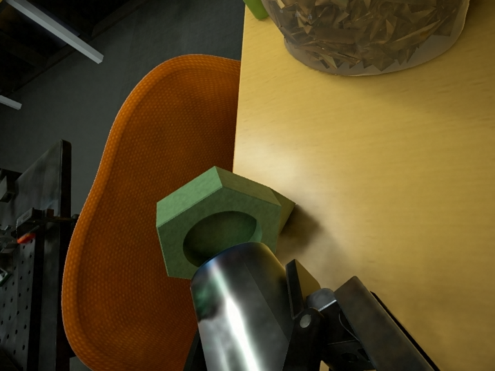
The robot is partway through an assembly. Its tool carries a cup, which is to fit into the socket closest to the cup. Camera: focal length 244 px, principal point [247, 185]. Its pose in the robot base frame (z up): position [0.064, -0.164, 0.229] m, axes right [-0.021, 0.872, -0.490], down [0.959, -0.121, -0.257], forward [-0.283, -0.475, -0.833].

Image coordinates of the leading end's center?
[230, 267]
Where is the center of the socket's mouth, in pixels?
[224, 242]
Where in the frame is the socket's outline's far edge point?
[230, 266]
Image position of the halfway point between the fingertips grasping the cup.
[256, 298]
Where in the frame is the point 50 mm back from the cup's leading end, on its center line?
[270, 352]
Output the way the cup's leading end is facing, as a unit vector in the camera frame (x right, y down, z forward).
[-0.44, -0.65, 0.62]
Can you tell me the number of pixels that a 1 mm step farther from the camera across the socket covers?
1.0
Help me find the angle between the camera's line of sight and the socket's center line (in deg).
47°
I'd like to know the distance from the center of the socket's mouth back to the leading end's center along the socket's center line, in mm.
21.3 mm
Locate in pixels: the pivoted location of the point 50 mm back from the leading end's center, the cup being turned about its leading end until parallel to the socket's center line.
[254, 353]
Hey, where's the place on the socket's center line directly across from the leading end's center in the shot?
[230, 266]
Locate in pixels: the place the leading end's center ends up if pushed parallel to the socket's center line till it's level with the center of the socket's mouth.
[223, 242]
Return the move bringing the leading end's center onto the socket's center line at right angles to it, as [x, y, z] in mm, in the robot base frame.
[-0.2, 0.3, -0.1]
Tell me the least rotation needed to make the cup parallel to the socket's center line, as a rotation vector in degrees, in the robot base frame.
[9, -12, 0]
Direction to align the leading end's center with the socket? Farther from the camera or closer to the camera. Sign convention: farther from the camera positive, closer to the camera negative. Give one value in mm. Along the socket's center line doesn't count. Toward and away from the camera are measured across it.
-0.1
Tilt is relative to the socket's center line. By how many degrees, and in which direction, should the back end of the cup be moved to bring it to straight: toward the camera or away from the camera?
13°, toward the camera
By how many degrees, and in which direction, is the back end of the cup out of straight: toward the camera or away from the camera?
13°, away from the camera
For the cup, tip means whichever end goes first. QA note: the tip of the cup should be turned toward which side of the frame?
Right
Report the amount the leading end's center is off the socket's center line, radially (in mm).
0.4 mm
